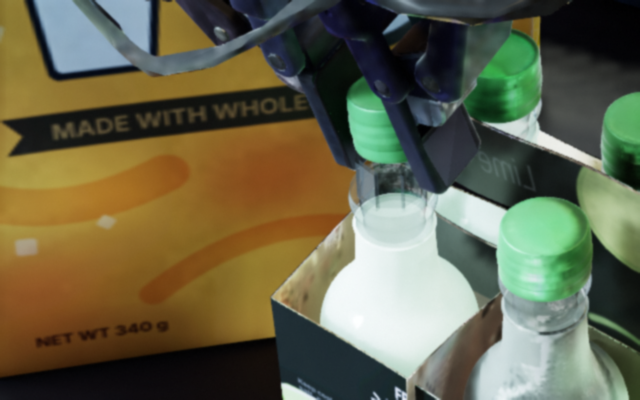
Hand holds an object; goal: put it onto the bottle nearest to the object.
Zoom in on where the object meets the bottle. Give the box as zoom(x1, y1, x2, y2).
zoom(310, 80, 450, 220)
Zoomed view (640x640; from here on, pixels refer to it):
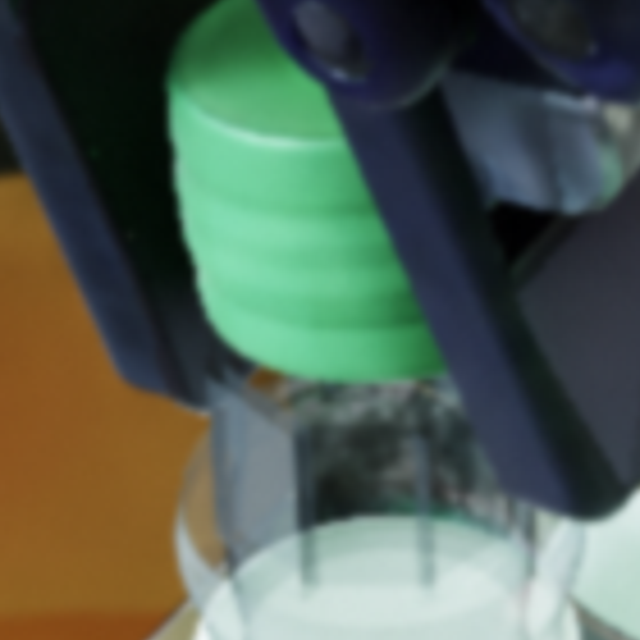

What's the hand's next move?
Swing the object's top 6 deg right and 11 deg towards the camera, pivoting on its leading end. Shift the object 2.5 mm left and 1.1 mm towards the camera. Then push it straight on.

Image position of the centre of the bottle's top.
[370, 331]

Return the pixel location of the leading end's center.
[407, 281]

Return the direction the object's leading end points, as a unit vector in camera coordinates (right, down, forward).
[0.17, 0.83, 0.53]

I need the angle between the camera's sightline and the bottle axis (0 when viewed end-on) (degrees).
48

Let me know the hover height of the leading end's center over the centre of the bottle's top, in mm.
3.0

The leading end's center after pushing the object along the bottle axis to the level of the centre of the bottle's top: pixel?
[409, 317]
